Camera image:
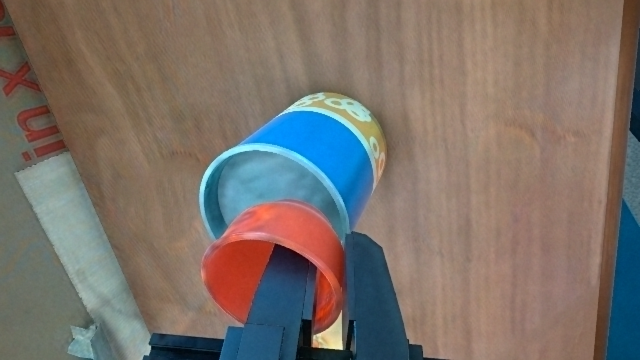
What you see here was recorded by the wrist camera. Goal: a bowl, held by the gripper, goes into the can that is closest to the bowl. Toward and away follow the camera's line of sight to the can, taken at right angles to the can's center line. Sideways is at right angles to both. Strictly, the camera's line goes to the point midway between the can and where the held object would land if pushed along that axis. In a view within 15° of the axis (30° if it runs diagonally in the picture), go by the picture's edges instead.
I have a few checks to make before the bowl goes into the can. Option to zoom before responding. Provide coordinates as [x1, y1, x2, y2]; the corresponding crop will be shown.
[140, 10, 490, 360]
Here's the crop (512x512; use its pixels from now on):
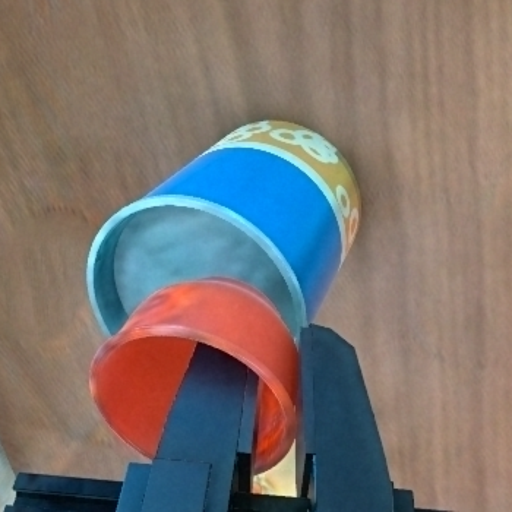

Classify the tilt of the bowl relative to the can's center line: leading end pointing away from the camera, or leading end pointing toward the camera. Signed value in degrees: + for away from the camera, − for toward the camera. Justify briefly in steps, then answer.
Leading end at (229, 318)
10 mm back along its center line: (218, 344)
If it were straight, that would be at (214, 339)
The difference has a component of 1.7 px away from the camera
At about 3.09 px/mm, that's 1.7 / 3.09 = 0.6 mm
Its tail end leans asin(0.6 / 10) = 3° that way, so its leading end points toward the camera
=> -3

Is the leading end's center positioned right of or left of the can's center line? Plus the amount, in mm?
9.7 mm right

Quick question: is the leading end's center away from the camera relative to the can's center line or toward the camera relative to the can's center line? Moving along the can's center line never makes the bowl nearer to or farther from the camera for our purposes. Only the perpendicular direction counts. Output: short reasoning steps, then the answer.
Leading end at (229, 318), can at (189, 309)
Gap along the axis ≈ 3.2 mm
Pushed straight in, it lands at (234, 311)
Its miss has a component of 25.2 px toward the camera
Scale that way ≈ 2.91 px/mm
Offset = 25.2 / 2.91 = 8.7 mm
=> toward

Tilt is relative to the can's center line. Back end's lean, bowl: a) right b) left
a

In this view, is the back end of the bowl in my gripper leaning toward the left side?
No
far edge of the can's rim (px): (143, 371)
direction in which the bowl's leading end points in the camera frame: [0.24, -0.55, 0.80]
